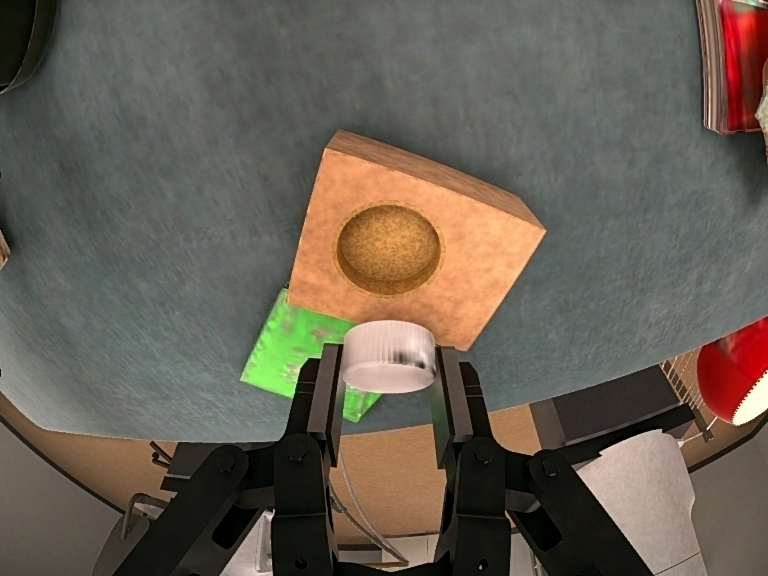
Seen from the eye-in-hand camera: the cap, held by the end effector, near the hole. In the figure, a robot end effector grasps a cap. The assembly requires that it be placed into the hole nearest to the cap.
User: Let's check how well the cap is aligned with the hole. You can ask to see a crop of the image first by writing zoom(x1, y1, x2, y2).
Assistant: zoom(270, 140, 540, 410)
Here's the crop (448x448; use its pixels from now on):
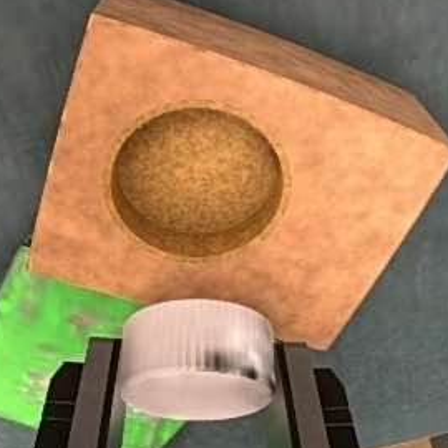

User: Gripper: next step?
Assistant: Swing the cap's rear end 20 deg towards the camera, pivoting on its leading end. Move the cap 23 mm towards the camera. Then guide it straight in.
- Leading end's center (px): x=197, y=329
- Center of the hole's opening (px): x=196, y=188
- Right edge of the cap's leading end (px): x=272, y=329
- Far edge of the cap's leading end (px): x=198, y=357
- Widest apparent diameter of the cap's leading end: 149 px
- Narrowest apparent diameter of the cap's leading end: 64 px
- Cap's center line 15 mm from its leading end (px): x=197, y=395
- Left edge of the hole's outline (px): x=110, y=188
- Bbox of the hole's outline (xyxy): [110, 108, 283, 256]
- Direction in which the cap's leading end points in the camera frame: [0.02, -0.83, 0.55]
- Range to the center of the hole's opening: 12.5 cm
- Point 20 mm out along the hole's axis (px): x=196, y=242
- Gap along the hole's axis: 19 mm
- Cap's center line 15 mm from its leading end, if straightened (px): x=197, y=382
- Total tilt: 20 deg
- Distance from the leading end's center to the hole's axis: 23 mm
